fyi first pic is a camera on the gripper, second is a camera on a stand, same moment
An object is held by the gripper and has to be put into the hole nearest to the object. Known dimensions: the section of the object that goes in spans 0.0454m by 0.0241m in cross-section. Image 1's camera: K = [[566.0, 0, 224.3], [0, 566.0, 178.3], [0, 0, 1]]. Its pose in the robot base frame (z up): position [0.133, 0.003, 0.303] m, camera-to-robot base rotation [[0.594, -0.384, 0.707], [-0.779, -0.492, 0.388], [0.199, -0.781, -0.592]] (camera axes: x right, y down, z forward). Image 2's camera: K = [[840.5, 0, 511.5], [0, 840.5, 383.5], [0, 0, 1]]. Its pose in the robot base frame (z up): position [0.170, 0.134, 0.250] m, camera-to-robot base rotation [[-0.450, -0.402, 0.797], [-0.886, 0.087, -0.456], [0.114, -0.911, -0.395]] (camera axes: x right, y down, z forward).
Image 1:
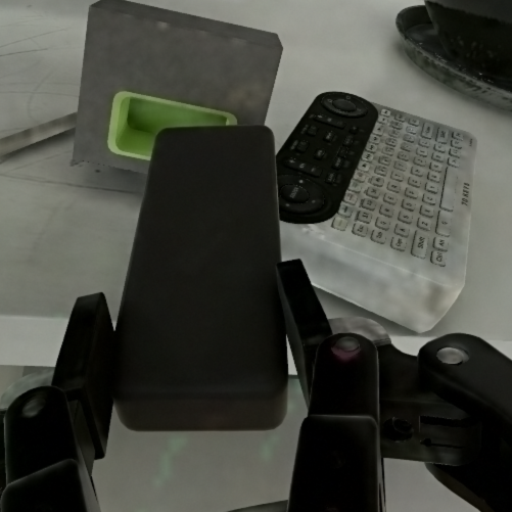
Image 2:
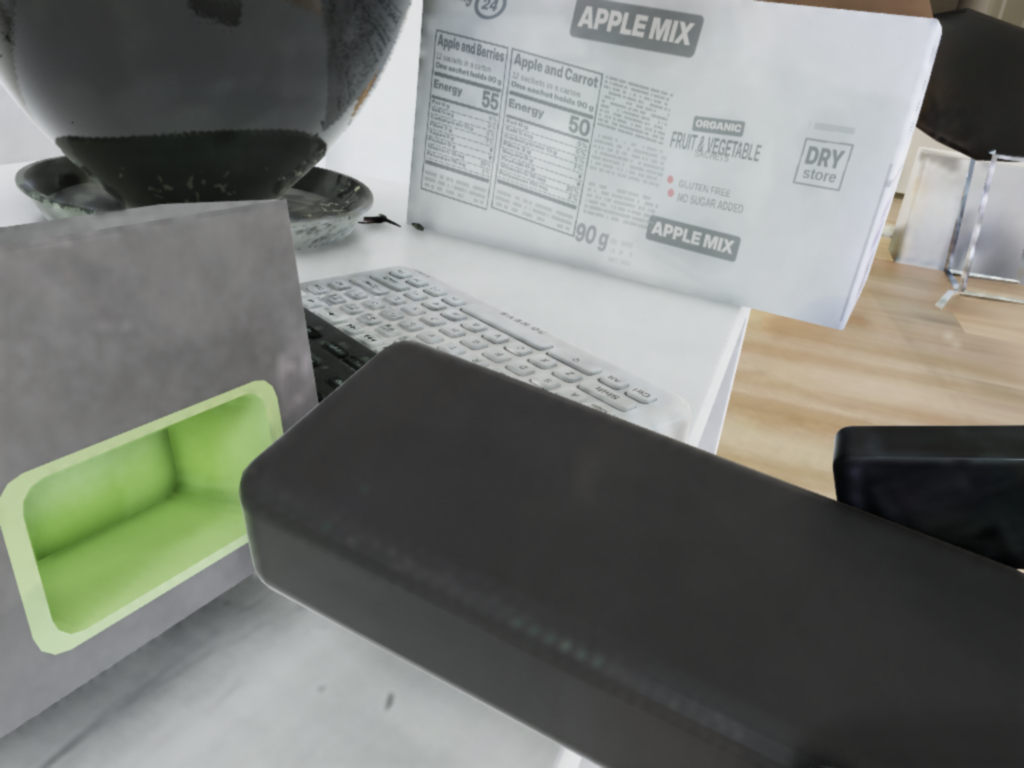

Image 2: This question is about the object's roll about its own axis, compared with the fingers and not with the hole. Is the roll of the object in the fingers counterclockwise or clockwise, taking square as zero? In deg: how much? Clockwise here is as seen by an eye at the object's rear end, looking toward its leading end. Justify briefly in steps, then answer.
Across its leading end, its midline runs from (239, 522) to (393, 382)
Square in the fingers, that would run from (240, 527) to (393, 377)
So it's rolled about 3° clockwise
So: 3° clockwise
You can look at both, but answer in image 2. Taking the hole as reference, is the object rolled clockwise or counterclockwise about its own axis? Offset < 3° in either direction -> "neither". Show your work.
Across its leading end, its midline runs from (239, 522) to (393, 382)
Matched to the hole, that would run from (237, 495) to (392, 405)
So it's rolled about 15° counterclockwise
So: counterclockwise
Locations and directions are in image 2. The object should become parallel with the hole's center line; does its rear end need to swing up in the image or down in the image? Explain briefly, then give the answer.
Leading end at (323, 445)
50 mm back along its center line: (591, 566)
If it were straight, that would be at (594, 485)
The difference has a component of 79.7 px down in the image
At about 6.96 px/mm, that's 79.7 / 6.96 = 11.5 mm
Its rear end leans asin(11.5 / 50) = 13° that way, so its leading end points up in the image
So: up
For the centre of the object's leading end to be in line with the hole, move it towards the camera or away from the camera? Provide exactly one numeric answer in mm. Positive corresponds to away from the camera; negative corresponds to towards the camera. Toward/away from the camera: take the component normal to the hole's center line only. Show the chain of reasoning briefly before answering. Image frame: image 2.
Image 2: leading end at (323, 445), hole at (171, 501)
Image 1: leading end at (216, 146), hole at (171, 133)
Let g be the gap along the axis, d the offset away from image 2's camera, and s the offset downward in image 2
s ≈ -13.5 mm
In image 2 it looks 20.8 mm out along the axis: 0.65 g + 0.76 d + 0.05 s = 20.8
In image 1 it looks 18.1 mm across the axis (right is positive): 0.91 d - 0.41 s = 18.1
Solving: g = 16.9 mm, d = 13.8 mm
So: -13.8
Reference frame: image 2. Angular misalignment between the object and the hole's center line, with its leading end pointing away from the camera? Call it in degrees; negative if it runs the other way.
-11
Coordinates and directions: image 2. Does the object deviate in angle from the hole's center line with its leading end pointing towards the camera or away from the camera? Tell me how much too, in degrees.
11° towards
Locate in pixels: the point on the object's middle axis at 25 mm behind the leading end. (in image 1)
(213, 188)
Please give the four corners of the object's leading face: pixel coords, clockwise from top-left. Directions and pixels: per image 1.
(161, 125), (268, 121), (268, 166), (168, 168)
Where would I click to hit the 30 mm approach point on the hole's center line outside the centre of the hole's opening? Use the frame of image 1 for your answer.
(164, 160)
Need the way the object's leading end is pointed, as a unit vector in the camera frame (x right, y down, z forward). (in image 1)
[0.03, -0.66, 0.75]
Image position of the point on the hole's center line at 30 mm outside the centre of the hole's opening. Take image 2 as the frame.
(310, 531)
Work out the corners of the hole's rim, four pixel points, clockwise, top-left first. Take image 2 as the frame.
(15, 488), (262, 387), (284, 511), (59, 645)
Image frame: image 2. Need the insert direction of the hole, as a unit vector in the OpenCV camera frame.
[-0.87, -0.08, 0.49]
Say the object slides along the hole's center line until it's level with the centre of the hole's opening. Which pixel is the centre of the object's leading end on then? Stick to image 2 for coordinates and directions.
(251, 434)
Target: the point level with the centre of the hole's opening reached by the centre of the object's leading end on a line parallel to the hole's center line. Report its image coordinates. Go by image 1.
(217, 131)
